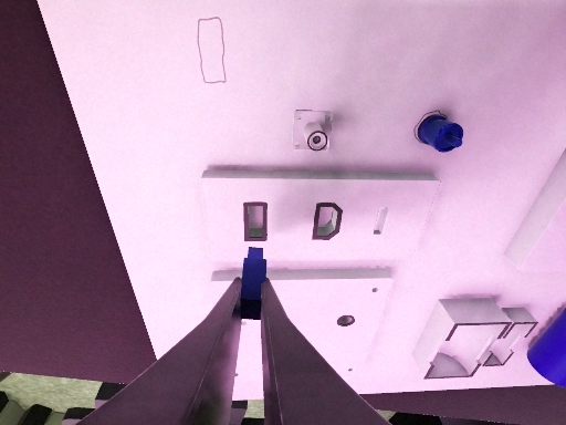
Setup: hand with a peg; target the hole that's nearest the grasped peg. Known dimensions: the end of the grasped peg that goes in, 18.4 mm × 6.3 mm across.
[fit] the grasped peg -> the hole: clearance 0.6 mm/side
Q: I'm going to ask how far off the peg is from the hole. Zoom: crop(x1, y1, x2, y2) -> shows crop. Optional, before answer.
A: crop(110, 180, 300, 370)
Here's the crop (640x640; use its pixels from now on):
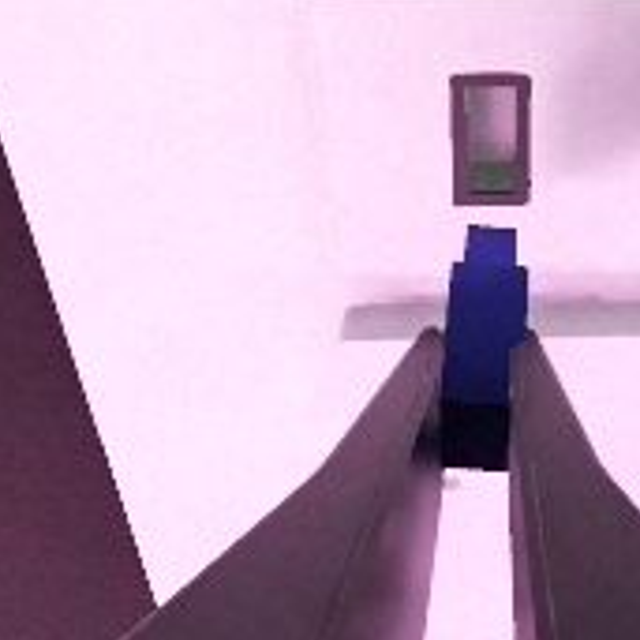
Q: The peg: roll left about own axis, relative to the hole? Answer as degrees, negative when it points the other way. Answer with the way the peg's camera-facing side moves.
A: -6
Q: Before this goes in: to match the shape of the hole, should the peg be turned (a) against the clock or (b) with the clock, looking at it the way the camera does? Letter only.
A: a
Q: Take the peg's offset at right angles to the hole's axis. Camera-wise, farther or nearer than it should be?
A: Farther
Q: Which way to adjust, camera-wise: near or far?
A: Near.
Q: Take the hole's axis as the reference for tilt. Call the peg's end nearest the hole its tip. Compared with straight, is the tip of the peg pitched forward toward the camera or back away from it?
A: The tip is pitched back away from the camera.
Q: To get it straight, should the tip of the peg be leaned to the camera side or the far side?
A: Lean it 5° to the camera side.
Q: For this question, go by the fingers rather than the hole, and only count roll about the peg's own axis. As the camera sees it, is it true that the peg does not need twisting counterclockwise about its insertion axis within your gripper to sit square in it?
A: No
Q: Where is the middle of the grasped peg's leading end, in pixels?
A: [484, 284]
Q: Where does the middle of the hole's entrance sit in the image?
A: [490, 142]
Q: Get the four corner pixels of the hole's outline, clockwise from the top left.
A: [464, 86], [516, 86], [515, 193], [467, 194]
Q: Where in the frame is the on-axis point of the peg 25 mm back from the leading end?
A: [477, 425]
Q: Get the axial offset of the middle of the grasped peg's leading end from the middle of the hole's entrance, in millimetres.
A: 24.8 mm
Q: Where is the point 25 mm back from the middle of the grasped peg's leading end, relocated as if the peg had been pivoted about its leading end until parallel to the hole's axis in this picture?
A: [479, 441]
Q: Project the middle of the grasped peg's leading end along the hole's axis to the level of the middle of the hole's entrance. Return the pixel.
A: [488, 174]
